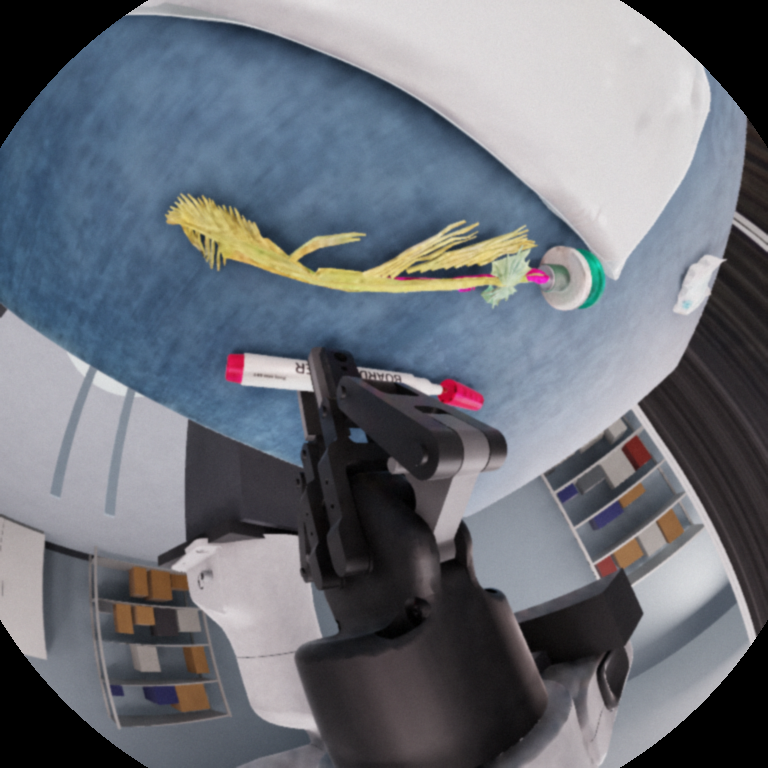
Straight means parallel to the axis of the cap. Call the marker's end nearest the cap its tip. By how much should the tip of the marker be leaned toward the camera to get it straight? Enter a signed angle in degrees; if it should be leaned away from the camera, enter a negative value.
-7°
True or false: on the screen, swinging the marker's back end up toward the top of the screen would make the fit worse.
False
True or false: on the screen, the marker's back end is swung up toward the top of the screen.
False
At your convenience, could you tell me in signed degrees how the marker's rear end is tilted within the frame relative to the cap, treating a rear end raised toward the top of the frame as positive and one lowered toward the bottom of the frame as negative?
-10°
